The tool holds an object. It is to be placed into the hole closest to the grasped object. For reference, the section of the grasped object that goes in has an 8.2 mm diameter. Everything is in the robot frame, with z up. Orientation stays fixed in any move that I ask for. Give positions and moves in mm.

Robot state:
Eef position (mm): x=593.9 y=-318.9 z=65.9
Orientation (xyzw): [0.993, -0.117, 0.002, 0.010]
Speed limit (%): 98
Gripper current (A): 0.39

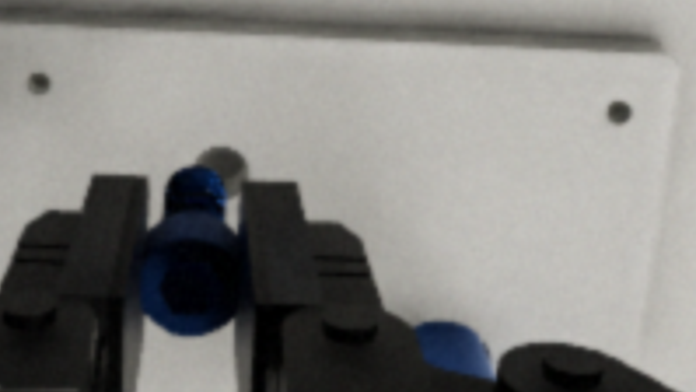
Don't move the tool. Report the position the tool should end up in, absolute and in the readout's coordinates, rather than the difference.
x=593.9 y=-318.9 z=65.9
